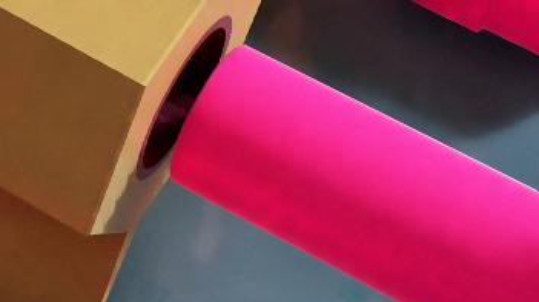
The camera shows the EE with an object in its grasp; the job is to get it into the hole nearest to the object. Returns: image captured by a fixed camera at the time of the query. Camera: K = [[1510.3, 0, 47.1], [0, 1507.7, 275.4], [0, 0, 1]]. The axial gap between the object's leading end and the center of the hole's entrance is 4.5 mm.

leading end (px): (207, 113)
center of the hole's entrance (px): (184, 99)
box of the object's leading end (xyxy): [168, 43, 246, 180]
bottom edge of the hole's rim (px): (146, 169)
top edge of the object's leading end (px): (244, 44)
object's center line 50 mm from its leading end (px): (479, 253)
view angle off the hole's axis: 78°
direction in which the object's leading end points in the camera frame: [-0.84, -0.48, 0.26]
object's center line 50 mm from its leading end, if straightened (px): (475, 259)
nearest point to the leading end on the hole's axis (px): (207, 111)

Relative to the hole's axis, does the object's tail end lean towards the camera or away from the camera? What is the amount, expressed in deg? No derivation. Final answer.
towards, 2°

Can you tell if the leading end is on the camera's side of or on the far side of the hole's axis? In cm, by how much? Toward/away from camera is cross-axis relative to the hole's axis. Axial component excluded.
far side, 0.1 cm

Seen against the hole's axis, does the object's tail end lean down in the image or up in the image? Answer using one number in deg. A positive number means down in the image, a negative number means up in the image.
-1

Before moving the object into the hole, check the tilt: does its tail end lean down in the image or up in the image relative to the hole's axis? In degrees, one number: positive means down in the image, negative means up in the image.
-1
